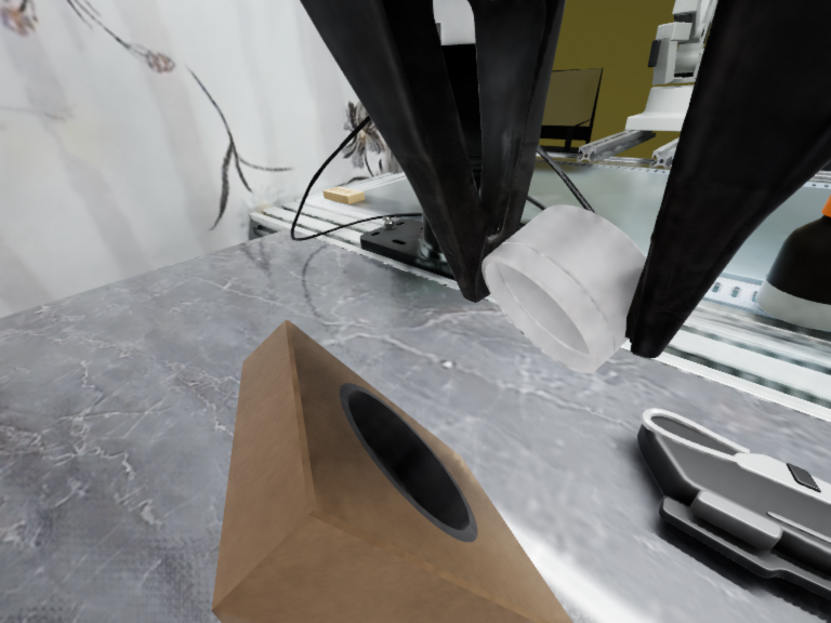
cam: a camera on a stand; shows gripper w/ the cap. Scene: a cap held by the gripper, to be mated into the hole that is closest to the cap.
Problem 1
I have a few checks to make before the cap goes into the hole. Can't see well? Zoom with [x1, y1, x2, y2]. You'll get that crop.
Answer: [250, 120, 750, 620]
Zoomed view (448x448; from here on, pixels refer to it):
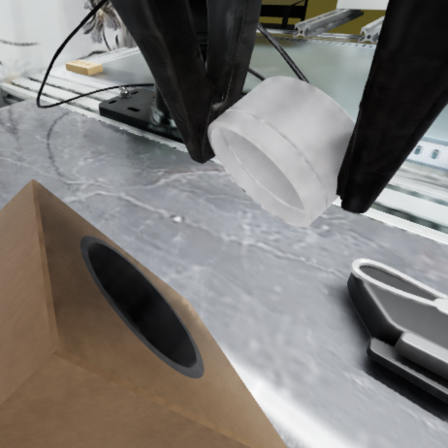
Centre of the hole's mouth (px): (142, 298)
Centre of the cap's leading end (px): (253, 175)
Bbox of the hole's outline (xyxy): [87, 242, 196, 367]
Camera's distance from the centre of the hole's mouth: 7.9 cm
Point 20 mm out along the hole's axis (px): (205, 235)
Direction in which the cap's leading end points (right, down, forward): [-0.76, 0.64, -0.09]
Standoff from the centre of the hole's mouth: 37.4 mm
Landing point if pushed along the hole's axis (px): (137, 290)
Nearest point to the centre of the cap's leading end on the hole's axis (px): (260, 180)

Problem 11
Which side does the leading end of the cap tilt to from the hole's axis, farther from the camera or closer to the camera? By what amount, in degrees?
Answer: Closer, 5 deg

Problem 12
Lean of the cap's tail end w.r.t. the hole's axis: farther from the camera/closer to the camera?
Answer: Farther

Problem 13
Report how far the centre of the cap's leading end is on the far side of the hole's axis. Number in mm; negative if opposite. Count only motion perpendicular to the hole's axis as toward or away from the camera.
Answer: 1.1
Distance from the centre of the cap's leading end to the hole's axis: 2.2 mm
